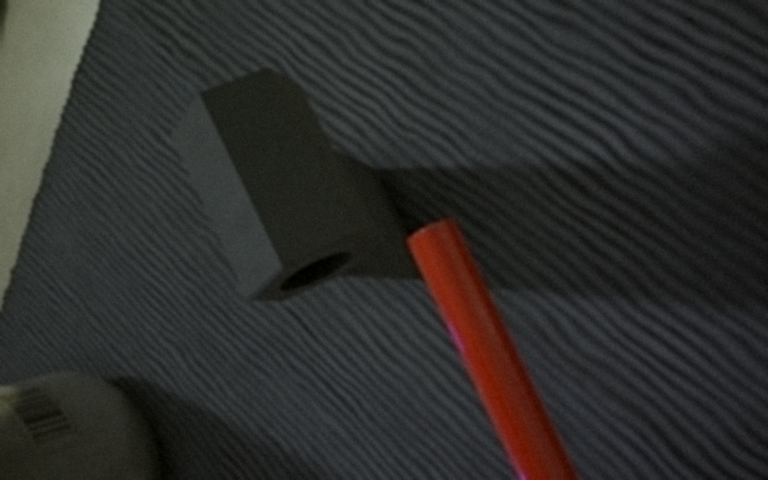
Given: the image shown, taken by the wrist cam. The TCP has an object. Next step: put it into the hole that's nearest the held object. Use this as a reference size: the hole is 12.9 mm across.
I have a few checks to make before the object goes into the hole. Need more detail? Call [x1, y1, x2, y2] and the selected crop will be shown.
[190, 10, 660, 480]
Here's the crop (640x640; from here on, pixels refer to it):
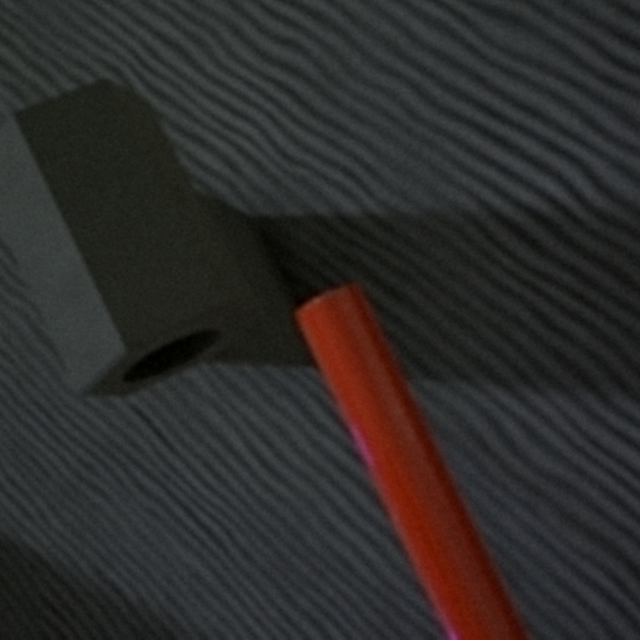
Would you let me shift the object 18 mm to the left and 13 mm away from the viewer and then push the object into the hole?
Not yet. Swing the object's tail end 2° to the right and 4° toward the viewer, pivoting on its leading end. Then make that move, and push it straight in.
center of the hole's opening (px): (172, 356)
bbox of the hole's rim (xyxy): [122, 328, 221, 382]
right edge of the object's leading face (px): (358, 284)
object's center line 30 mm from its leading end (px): (452, 561)
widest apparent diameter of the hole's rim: 110 px
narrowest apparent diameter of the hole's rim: 26 px
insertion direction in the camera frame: [-0.45, -0.86, 0.23]
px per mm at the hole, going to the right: 8.5
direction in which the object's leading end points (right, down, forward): [-0.42, -0.89, 0.16]
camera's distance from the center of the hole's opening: 13.8 cm
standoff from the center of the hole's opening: 5 mm
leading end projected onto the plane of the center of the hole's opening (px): (304, 257)
